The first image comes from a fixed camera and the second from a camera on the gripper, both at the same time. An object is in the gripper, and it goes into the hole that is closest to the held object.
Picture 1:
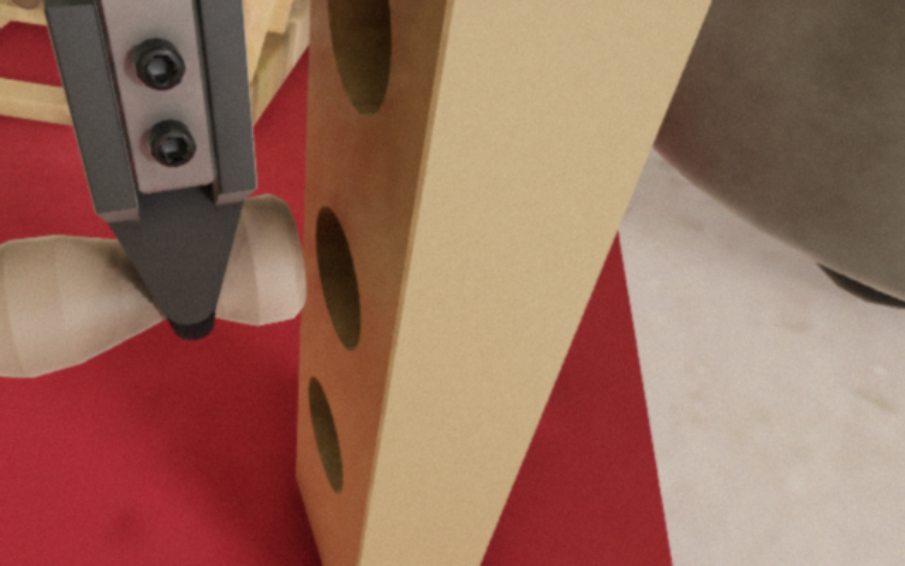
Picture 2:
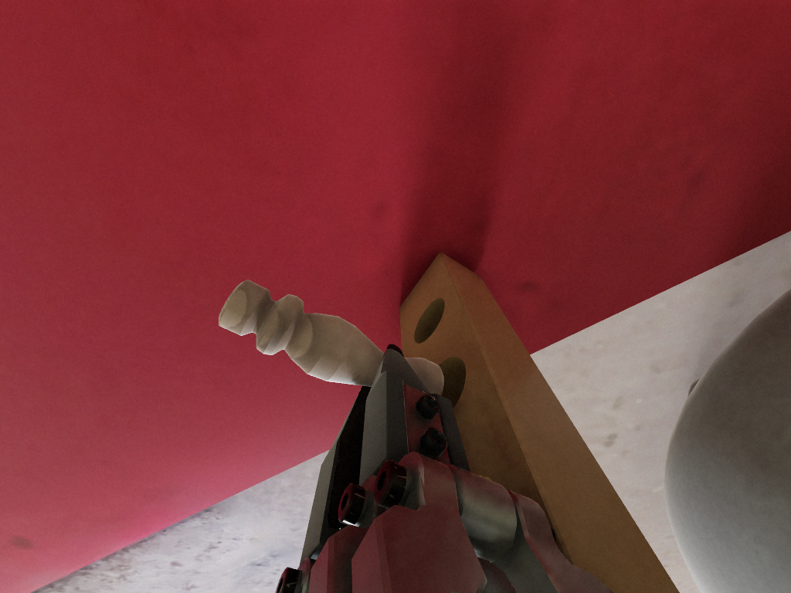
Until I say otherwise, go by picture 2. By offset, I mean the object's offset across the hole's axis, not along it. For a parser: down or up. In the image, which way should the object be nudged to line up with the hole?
up

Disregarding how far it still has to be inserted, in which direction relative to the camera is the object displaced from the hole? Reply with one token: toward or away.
toward

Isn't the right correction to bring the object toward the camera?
No

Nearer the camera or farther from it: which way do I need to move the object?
Farther from it.
